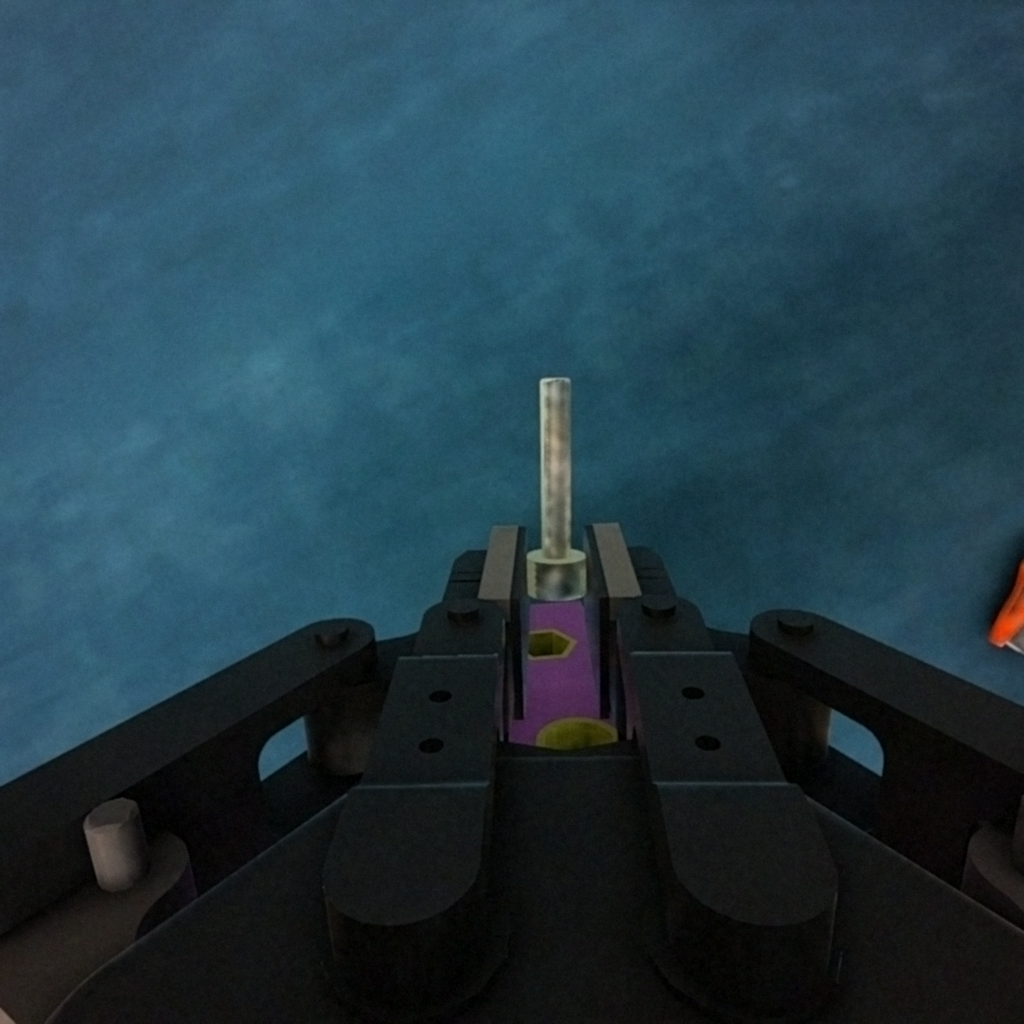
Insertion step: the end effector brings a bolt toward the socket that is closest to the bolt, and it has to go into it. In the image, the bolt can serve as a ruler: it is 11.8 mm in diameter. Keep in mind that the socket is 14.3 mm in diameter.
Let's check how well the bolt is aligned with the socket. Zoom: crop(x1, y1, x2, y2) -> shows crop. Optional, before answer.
crop(320, 390, 790, 860)
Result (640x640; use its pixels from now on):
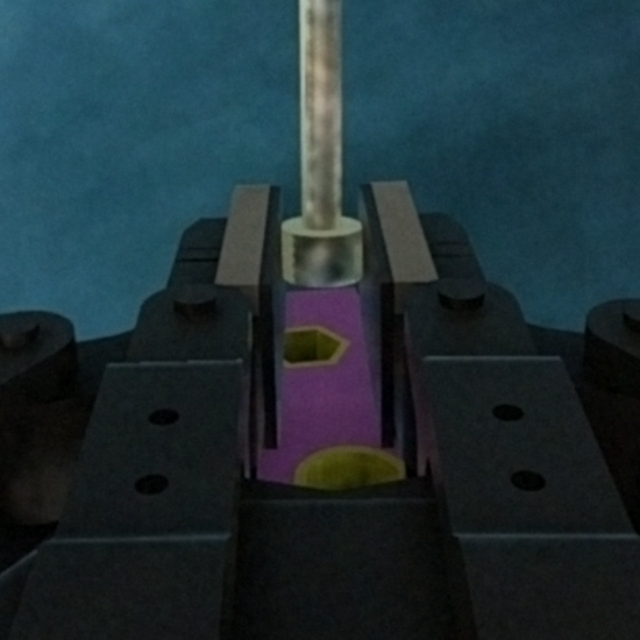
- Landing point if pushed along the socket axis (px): (323, 459)
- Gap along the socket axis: 30.8 mm

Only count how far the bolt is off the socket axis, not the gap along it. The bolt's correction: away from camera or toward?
Toward the camera.
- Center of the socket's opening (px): (353, 479)
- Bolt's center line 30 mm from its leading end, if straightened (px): (321, 74)
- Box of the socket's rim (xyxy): [305, 452, 401, 508]
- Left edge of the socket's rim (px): (305, 478)
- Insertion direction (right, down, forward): [0.02, 0.95, 0.31]
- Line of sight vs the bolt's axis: 72.4°
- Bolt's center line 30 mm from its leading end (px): (320, 69)

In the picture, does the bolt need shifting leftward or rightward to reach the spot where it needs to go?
It needs shifting rightward.

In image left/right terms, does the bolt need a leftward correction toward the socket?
No

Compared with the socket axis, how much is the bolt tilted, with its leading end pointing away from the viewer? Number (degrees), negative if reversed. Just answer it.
-6.5
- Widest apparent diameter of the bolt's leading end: 82 px
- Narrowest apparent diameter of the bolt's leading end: 25 px
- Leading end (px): (322, 275)
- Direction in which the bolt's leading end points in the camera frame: [0.02, 0.98, 0.20]
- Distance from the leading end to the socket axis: 6.9 mm
